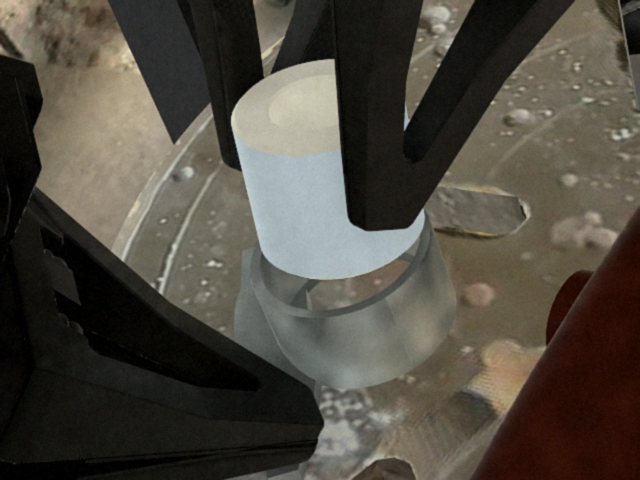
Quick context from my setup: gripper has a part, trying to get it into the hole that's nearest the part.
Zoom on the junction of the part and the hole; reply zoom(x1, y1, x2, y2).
zoom(160, 10, 520, 370)
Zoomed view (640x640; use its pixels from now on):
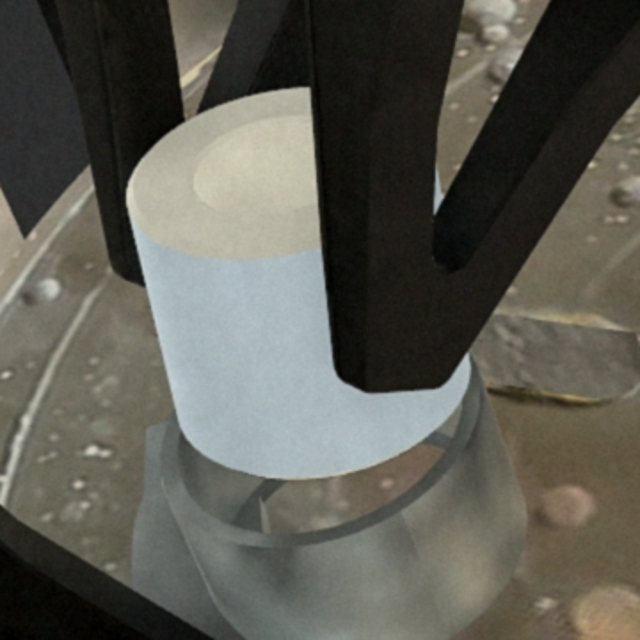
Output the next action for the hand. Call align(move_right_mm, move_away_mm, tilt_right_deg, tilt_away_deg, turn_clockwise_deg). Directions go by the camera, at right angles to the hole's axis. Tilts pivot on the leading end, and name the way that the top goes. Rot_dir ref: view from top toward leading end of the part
align(-1.8, 1.4, -8, -6, 0)
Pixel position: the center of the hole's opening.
(318, 422)
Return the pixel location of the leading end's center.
(325, 396)
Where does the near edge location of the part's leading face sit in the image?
(360, 478)
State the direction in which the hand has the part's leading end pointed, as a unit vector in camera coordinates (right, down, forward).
[0.17, 0.80, 0.57]
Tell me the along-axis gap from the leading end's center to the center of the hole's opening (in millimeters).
4.8 mm
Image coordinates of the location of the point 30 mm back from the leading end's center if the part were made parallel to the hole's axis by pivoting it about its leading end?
(250, 207)
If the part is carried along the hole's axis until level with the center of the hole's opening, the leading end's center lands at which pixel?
(336, 424)
